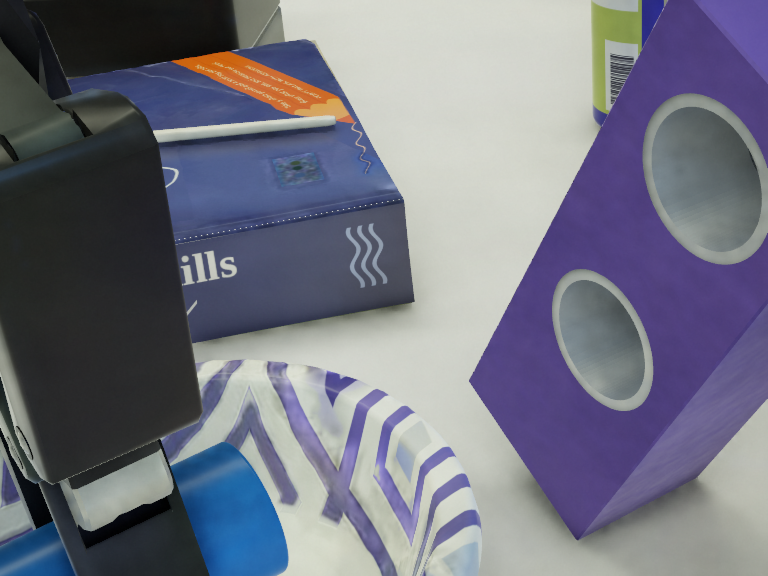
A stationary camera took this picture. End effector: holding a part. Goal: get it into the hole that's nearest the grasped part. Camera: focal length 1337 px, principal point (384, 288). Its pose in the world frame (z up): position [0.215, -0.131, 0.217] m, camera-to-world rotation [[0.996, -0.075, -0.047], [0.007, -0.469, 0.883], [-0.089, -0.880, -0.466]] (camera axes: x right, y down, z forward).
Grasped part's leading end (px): (254, 505)
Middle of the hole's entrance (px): (600, 340)
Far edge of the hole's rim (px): (568, 354)
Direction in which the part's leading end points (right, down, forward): [0.84, -0.38, 0.40]
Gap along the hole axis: 93.0 mm
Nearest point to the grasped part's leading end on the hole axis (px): (250, 496)
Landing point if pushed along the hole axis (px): (603, 348)
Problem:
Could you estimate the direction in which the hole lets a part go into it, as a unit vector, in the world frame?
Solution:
[0.83, 0.55, 0.00]
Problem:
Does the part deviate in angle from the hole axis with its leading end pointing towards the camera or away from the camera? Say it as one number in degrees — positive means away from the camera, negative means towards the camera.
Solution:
-4
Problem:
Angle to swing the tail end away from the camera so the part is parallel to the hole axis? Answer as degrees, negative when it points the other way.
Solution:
-4
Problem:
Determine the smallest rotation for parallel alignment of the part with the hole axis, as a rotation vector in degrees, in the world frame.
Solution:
[-2, 4, 1]
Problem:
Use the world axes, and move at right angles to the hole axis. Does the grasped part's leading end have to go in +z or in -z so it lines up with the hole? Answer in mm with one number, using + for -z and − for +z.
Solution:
-1.7
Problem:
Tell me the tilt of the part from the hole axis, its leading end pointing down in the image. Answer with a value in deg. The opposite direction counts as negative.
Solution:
-3
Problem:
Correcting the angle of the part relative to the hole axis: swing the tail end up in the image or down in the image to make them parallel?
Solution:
Up
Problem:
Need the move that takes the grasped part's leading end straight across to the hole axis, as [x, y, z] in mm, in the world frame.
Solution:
[-0.6, 0.9, 1.7]
